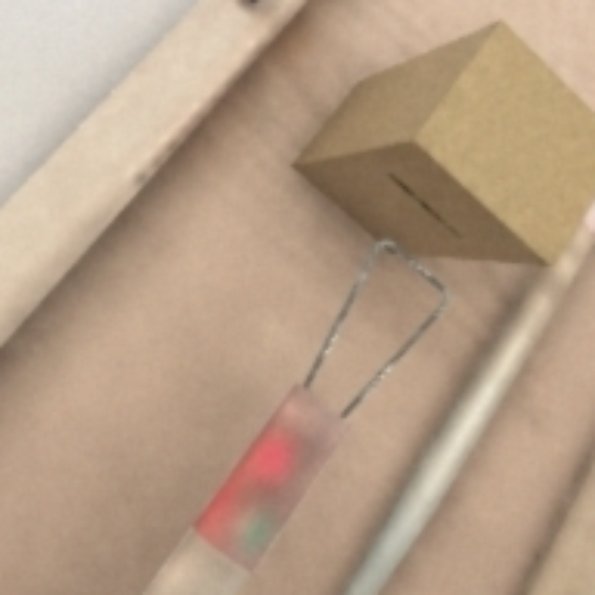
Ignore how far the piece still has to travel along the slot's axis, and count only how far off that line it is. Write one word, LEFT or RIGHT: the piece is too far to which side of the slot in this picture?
RIGHT
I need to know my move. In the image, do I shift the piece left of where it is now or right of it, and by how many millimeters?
Left of it, 6.2 mm
